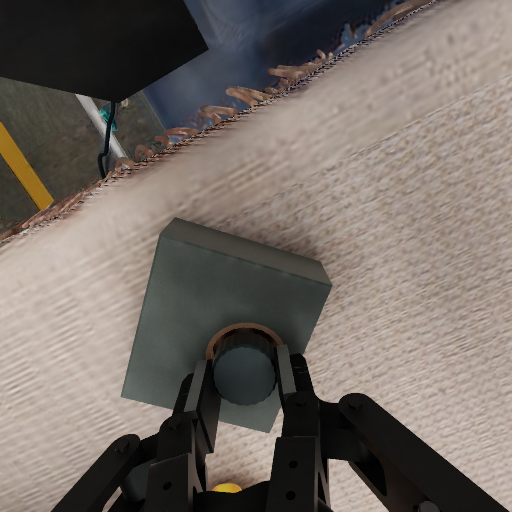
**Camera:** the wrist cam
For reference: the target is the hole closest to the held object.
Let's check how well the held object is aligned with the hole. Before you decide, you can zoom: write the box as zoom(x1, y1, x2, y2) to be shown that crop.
zoom(170, 260, 320, 410)
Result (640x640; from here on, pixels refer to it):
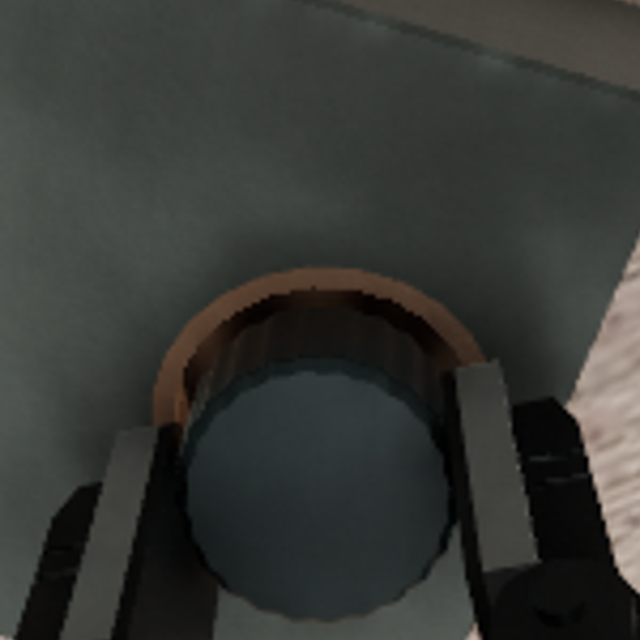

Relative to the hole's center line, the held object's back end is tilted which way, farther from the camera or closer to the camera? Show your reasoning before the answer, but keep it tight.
If it were straight, the held object would be seen about 36° from end-on
It's seen about 25° from end-on
Its back end leans 36 - 25 = 11° closer to the camera, so its leading end points farther from the camera
So: closer

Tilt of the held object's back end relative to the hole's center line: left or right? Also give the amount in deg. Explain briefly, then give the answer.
Leading end at (323, 434)
10 mm back along its center line: (319, 474)
If it were straight, that would be at (321, 490)
The difference has a component of 2.7 px left
At about 9.07 px/mm, that's 2.7 / 9.07 = 0.3 mm
Its back end leans asin(0.3 / 10) = 2° that way, so its leading end points right
So: left, 2°

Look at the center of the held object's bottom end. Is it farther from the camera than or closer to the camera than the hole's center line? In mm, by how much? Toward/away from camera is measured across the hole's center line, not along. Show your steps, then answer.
Leading end at (323, 434), hole at (325, 420)
Gap along the axis ≈ 3.3 mm
Pushed straight in, it lands at (324, 417)
Its miss has a component of 2.4 px closer to the camera
Scale that way ≈ 7.15 px/mm
Offset = 2.4 / 7.15 = 0.3 mm
So: closer, 0.3 mm

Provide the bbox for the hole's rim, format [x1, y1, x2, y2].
[175, 287, 476, 543]

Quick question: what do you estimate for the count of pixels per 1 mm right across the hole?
8.4

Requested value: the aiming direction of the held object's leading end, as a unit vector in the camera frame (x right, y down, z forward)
[0.02, -0.15, 0.99]

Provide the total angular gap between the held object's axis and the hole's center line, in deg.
11°
